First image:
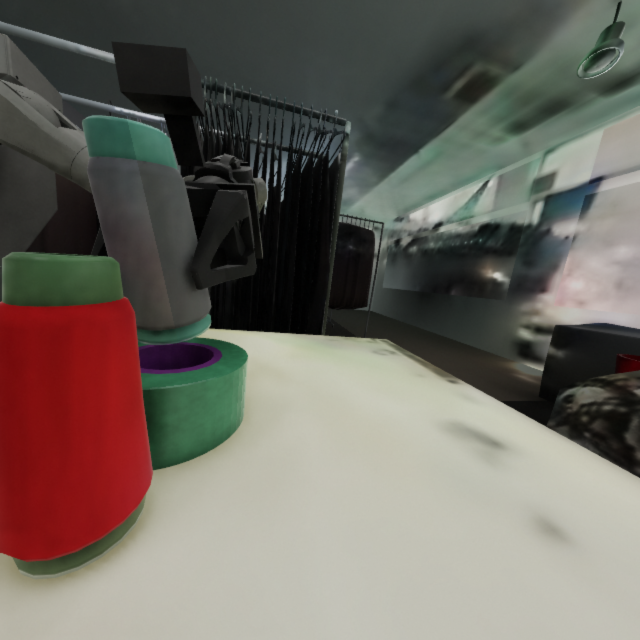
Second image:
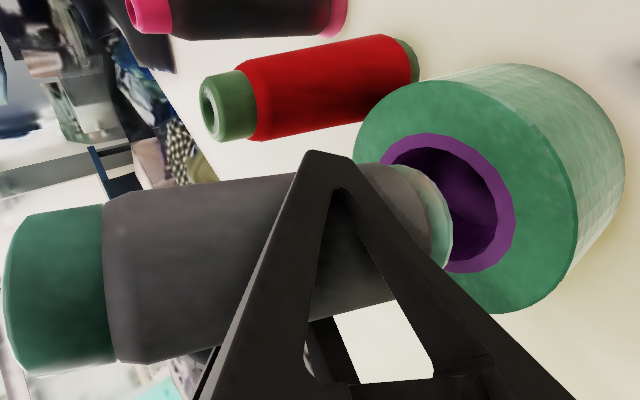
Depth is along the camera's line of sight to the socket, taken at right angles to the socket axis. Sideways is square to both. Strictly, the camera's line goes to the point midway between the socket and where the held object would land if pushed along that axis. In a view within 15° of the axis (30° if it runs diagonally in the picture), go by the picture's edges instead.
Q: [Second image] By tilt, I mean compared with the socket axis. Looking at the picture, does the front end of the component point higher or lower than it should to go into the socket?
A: lower

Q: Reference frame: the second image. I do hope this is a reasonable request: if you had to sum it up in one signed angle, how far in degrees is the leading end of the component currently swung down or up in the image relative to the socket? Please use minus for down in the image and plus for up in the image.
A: -16°
